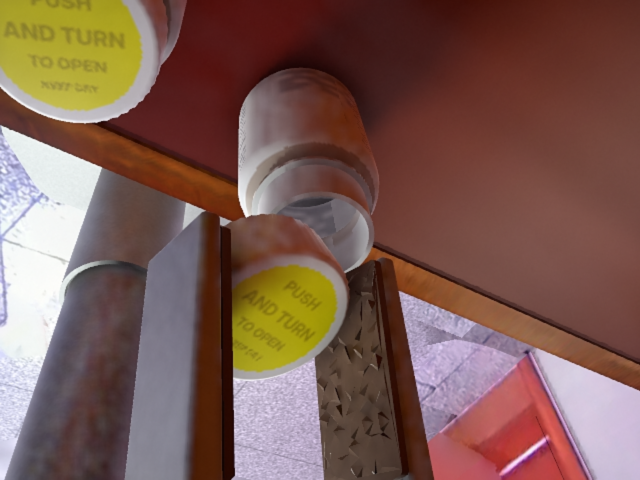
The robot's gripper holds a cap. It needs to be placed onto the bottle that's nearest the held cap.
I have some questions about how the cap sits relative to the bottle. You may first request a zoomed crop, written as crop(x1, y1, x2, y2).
crop(70, 70, 460, 460)
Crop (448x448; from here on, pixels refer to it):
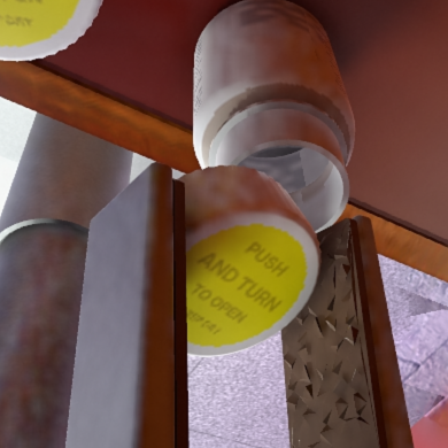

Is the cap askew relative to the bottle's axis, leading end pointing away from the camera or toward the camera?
Away

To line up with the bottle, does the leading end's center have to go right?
Yes

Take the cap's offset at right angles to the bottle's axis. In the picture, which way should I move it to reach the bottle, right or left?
right

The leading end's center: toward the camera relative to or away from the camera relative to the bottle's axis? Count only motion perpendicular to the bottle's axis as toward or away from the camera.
Toward

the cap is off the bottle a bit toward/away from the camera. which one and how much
toward, 3.4 mm

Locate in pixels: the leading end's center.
(212, 242)

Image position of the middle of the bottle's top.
(283, 195)

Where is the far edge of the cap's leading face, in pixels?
(221, 306)

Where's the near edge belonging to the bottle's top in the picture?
(281, 139)

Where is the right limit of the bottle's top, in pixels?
(350, 189)

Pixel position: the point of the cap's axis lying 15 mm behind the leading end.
(236, 288)

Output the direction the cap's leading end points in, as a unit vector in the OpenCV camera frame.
[-0.38, -0.53, 0.75]

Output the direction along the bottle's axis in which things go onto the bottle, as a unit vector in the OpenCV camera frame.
[-0.10, -0.62, 0.78]

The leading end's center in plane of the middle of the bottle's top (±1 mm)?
No

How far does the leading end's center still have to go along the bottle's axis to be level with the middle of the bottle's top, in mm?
18.0 mm

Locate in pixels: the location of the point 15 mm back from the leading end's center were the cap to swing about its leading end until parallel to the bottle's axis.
(213, 295)

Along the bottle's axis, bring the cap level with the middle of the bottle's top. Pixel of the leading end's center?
(211, 190)
